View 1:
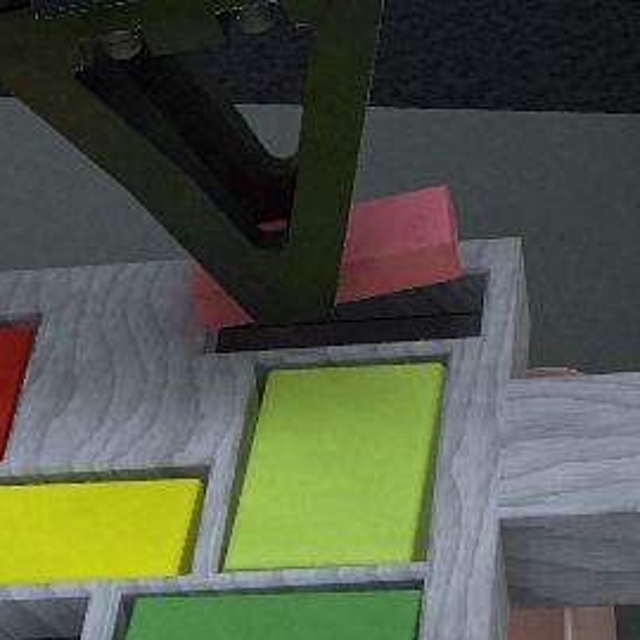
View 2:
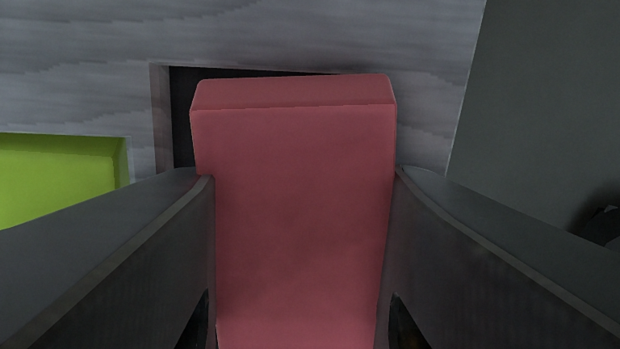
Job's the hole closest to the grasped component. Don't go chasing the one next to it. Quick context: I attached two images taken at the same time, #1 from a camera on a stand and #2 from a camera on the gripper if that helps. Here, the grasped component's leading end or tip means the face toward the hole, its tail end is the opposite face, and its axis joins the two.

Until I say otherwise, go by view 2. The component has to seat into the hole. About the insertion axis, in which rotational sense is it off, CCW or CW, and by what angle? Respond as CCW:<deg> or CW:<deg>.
CCW:6
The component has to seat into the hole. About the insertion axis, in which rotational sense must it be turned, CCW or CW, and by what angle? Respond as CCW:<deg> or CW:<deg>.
CW:6
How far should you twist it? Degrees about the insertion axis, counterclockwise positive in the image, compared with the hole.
-6
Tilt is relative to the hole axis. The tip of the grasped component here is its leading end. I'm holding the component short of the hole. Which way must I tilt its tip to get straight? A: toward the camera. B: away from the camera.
A
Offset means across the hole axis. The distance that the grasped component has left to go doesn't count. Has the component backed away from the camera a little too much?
No
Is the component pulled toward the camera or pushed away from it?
pulled
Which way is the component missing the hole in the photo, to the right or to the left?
It's missing it to the right.
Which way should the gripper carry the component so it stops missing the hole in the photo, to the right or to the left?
It should carry it to the left.
